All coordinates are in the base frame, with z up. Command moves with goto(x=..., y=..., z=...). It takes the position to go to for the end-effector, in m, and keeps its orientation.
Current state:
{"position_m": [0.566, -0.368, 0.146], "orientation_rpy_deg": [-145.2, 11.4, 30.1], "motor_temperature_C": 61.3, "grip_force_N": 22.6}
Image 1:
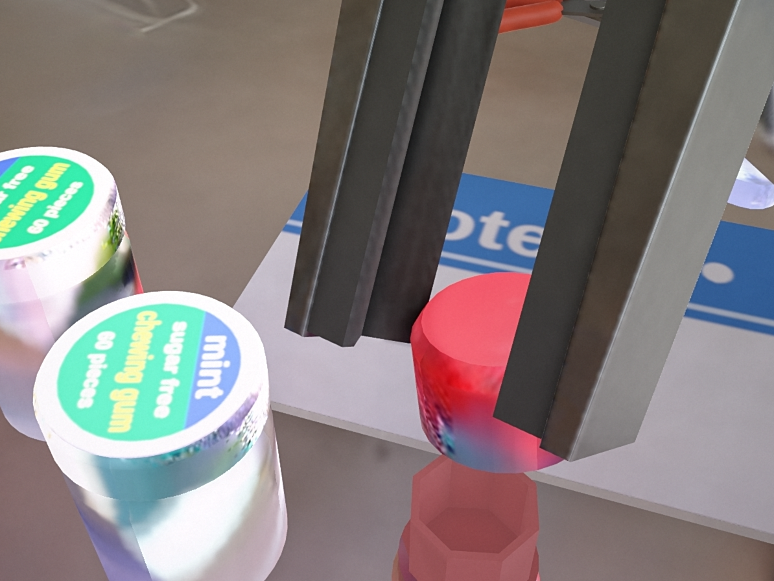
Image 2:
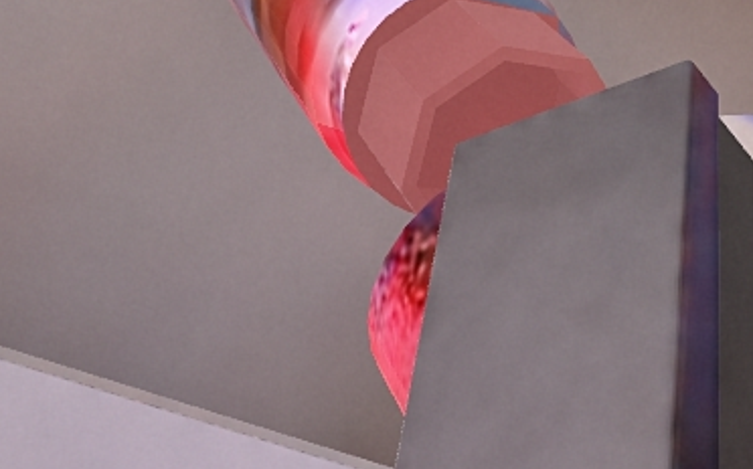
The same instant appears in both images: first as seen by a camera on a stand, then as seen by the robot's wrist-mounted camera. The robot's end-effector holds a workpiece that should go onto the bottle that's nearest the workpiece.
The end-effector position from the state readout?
[0.566, -0.368, 0.146]
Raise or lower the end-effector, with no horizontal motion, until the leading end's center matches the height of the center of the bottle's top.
goto(x=0.566, y=-0.368, z=0.128)
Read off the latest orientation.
[-145.2, 11.4, 30.1]
